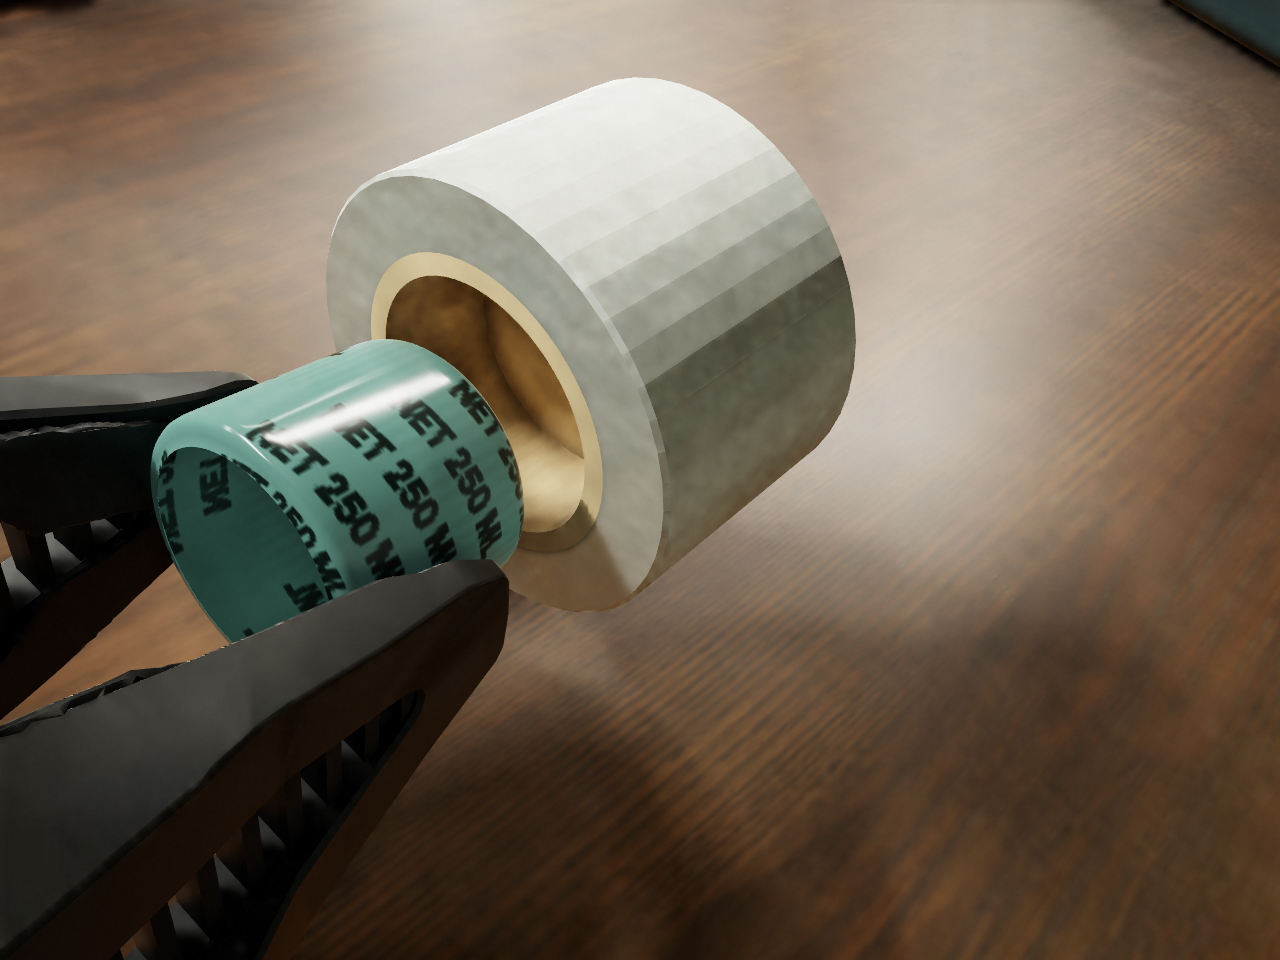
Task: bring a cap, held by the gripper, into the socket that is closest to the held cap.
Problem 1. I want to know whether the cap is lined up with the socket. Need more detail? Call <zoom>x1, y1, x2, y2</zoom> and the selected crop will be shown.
<zoom>210, 220, 720, 730</zoom>
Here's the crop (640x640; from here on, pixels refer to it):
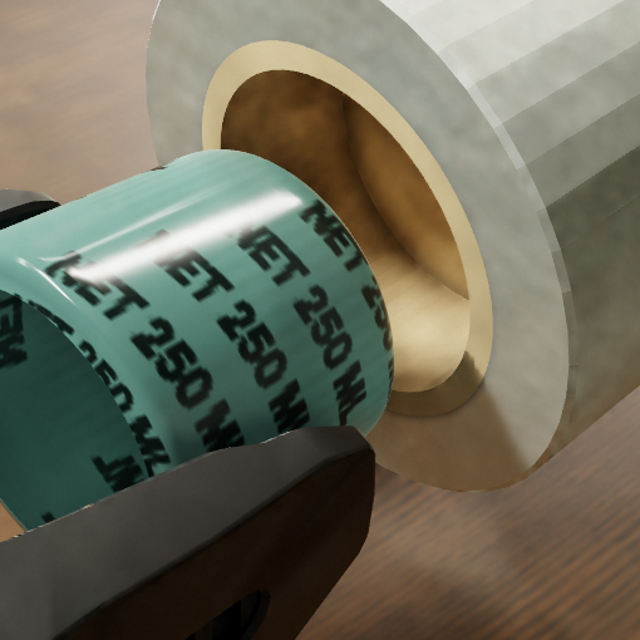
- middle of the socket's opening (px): (338, 237)
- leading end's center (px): (281, 296)
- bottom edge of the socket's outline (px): (432, 388)
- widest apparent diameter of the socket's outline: 360 px
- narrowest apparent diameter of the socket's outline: 189 px
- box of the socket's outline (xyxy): [221, 70, 469, 391]
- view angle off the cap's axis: 54°
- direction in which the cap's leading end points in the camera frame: [0.58, -0.43, 0.69]
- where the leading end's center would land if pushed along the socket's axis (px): (331, 265)
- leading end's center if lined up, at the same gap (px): (288, 268)
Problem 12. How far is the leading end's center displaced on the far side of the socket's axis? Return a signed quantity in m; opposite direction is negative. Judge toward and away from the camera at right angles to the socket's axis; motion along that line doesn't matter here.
0.004
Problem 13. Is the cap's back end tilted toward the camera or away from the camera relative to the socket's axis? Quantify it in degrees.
7° toward
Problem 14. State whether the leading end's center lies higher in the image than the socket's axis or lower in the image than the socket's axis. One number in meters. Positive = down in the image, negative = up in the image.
0.002
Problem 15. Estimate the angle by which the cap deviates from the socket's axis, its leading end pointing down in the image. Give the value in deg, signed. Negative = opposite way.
1
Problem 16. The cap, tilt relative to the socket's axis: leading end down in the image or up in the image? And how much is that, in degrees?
1° down
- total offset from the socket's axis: 0.004 m
